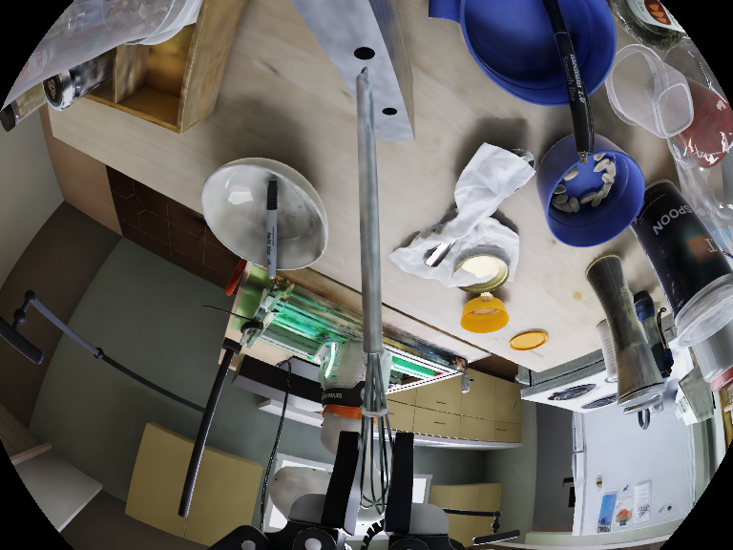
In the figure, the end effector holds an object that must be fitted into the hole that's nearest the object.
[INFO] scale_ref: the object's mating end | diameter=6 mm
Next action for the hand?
Tilt the object's rear end 3° to the left, pivoting on its leading end. Then push it straight in.
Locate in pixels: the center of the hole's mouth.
(364, 53)
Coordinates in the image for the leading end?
(363, 68)
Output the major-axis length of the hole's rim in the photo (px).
21 px
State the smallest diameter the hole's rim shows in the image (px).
13 px
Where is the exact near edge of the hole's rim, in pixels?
(364, 46)
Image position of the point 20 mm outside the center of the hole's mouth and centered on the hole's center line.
(363, 91)
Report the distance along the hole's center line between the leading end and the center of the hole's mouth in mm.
8 mm
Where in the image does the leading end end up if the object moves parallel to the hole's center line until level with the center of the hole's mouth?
(364, 53)
